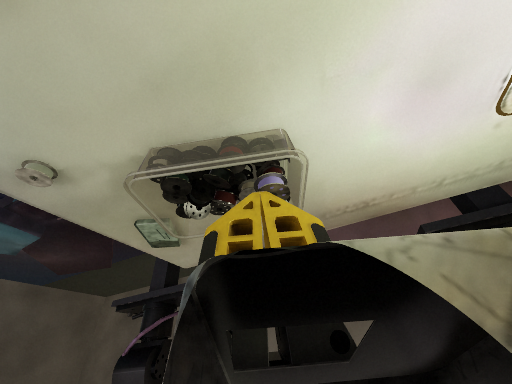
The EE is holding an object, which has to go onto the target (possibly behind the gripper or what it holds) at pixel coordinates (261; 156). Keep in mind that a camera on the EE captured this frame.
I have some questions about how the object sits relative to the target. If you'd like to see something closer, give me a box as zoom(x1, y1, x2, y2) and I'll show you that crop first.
zoom(210, 120, 310, 220)
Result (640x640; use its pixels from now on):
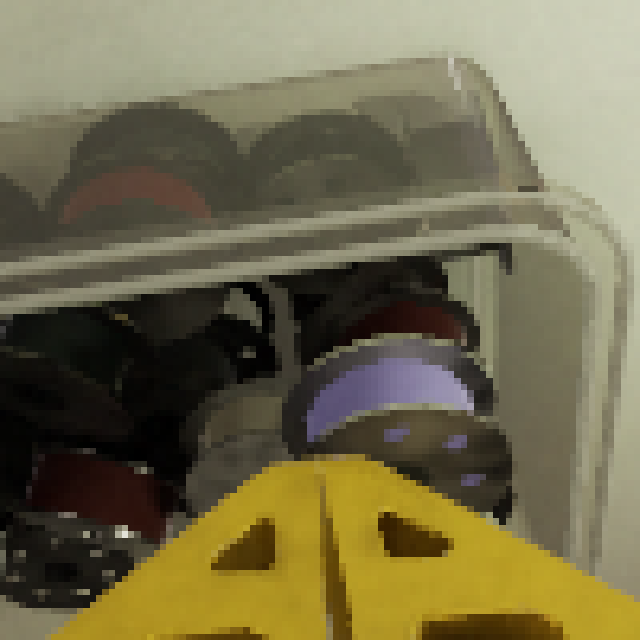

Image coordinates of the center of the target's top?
[330, 231]

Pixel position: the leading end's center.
[387, 412]

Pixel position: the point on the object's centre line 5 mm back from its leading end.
[394, 451]

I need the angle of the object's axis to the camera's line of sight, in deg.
49

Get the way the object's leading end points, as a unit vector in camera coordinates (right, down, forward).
[-0.10, -0.77, 0.63]

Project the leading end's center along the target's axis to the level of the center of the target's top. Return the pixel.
[346, 183]

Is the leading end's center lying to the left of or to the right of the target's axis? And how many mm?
2.6 mm right

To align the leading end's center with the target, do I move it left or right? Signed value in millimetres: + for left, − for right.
2.6

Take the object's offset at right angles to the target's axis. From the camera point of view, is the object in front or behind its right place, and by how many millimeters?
In front, 6.5 mm

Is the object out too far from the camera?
No
